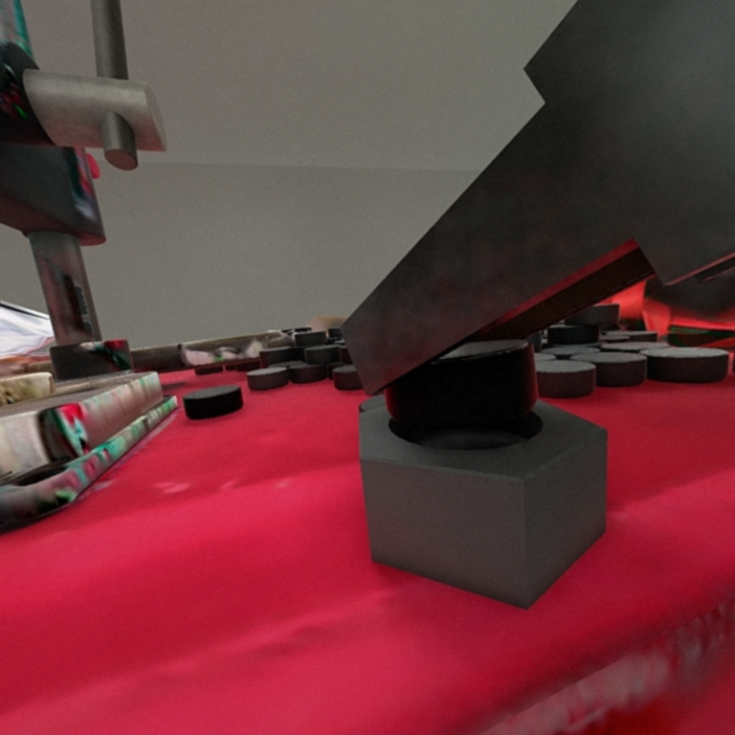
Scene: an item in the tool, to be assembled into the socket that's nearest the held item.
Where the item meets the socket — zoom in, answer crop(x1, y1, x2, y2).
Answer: crop(280, 220, 610, 550)
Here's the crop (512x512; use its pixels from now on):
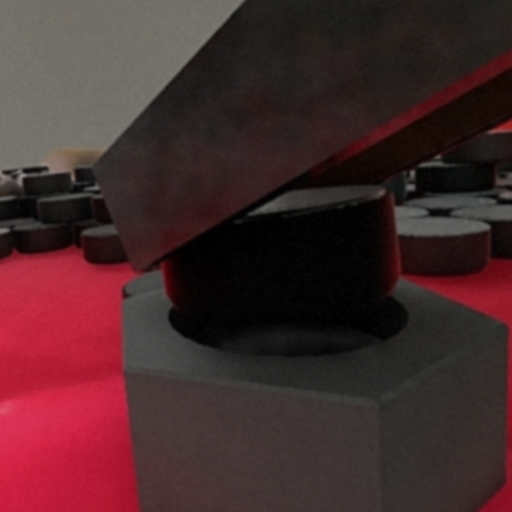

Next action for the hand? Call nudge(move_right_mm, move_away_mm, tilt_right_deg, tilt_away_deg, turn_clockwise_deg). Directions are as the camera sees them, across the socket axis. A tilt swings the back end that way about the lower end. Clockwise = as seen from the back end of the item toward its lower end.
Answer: nudge(0.3, 0.1, 4, -2, 0)
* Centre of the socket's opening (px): (279, 308)
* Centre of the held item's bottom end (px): (276, 289)
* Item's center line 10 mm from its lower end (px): (268, 227)
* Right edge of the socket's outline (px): (404, 306)
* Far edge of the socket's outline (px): (277, 277)
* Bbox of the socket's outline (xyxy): [168, 277, 407, 356]
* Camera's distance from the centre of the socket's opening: 8.0 cm
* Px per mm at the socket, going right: 6.6
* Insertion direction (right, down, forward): [0.10, 0.98, 0.16]
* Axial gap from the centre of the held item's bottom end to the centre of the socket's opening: 3.2 mm
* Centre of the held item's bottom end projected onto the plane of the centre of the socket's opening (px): (278, 308)
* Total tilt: 4°
